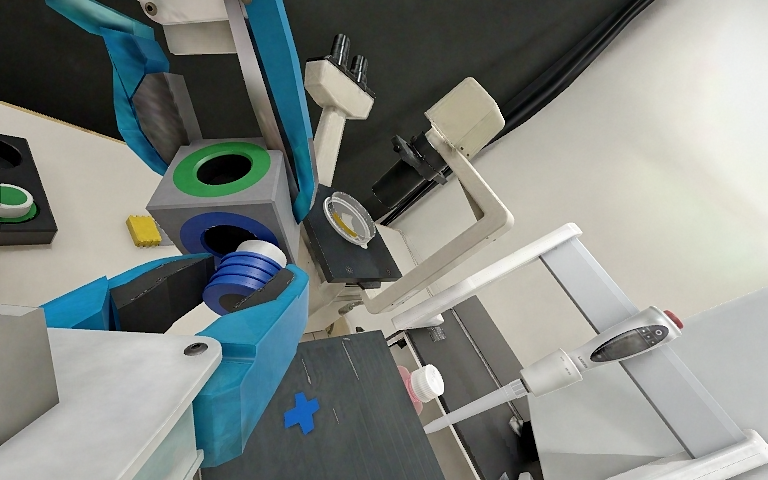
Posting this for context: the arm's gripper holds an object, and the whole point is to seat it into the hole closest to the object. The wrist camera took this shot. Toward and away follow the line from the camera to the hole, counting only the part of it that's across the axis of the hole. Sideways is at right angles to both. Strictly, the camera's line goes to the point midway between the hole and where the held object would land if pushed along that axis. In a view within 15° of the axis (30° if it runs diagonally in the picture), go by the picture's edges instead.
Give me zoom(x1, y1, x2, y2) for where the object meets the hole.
zoom(130, 150, 360, 380)
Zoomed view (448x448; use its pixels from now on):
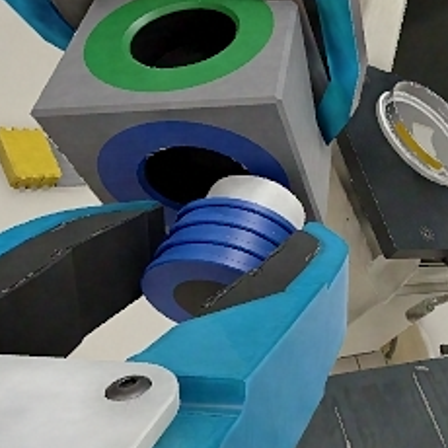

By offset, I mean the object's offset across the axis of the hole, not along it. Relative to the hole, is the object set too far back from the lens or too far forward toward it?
Too far back from the lens, 2 mm.

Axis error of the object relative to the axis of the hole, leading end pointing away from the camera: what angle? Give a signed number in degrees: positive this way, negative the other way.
1

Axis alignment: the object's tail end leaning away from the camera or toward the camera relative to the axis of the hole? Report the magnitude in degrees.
Toward, 1°
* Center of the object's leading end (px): (258, 206)
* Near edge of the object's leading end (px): (266, 177)
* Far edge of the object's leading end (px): (251, 232)
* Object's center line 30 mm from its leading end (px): (226, 278)
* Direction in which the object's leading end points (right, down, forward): [0.04, -0.70, 0.71]
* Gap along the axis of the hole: 0.4 cm
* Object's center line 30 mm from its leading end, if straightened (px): (245, 282)
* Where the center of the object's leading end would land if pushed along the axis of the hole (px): (260, 196)
